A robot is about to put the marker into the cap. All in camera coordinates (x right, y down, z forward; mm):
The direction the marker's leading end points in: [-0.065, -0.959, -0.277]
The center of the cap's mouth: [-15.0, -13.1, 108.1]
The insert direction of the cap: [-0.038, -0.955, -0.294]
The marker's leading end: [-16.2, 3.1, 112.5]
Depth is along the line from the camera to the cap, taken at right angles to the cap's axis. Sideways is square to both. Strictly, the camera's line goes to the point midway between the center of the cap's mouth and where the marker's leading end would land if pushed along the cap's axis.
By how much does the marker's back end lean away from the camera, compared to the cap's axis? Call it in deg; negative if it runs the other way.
-1
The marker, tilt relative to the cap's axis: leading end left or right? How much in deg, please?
left, 1°
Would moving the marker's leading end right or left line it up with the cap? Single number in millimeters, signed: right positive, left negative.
2
